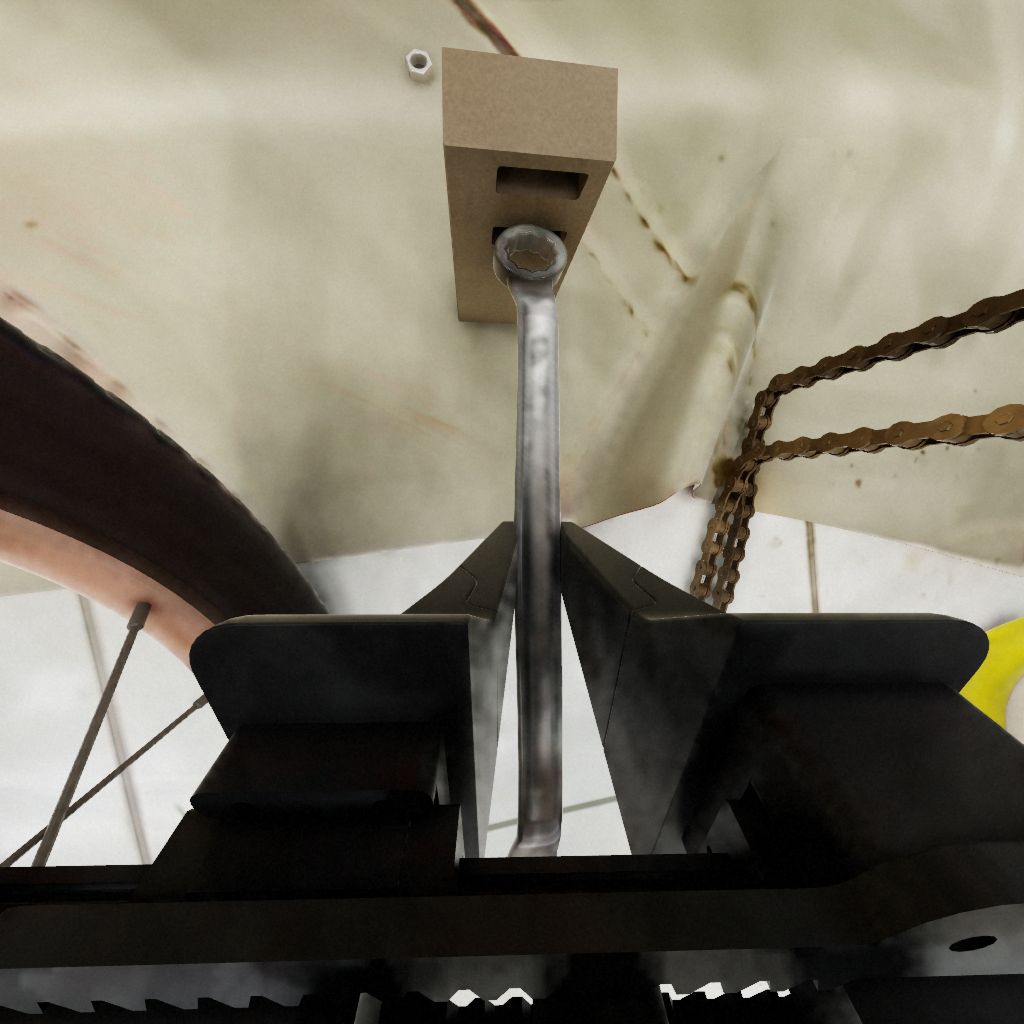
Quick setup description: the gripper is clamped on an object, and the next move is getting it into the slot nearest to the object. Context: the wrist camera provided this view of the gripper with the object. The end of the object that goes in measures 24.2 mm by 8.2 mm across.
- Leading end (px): [529, 232]
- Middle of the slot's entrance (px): [528, 238]
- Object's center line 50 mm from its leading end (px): [529, 376]
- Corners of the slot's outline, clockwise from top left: [492, 226], [567, 231], [561, 249], [491, 244]
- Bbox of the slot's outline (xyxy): [491, 226, 567, 249]
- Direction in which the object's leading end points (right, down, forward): [0.00, -1.00, 0.08]
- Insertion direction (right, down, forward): [0.00, -1.00, -0.07]
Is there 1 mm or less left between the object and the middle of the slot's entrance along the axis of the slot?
Yes
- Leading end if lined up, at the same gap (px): [528, 241]
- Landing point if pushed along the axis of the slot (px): [529, 229]
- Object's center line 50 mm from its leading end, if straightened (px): [528, 384]
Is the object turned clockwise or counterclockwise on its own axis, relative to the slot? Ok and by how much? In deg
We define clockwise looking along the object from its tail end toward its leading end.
Clockwise, 1 degree
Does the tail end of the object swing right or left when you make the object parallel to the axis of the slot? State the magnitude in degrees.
0 degrees
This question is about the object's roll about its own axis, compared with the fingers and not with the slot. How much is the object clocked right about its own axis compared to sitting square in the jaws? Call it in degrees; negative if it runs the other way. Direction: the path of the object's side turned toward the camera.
6
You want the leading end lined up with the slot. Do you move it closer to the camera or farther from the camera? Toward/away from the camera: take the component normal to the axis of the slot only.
Farther
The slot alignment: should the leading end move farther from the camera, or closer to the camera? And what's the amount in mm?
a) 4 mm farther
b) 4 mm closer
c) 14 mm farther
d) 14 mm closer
a
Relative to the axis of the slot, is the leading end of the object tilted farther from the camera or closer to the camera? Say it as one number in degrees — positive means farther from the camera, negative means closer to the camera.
8
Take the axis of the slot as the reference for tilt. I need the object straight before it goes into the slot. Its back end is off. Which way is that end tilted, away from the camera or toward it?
Toward the camera.
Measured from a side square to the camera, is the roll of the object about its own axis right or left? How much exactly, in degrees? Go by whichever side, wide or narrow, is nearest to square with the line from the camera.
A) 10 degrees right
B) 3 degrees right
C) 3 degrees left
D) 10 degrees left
A
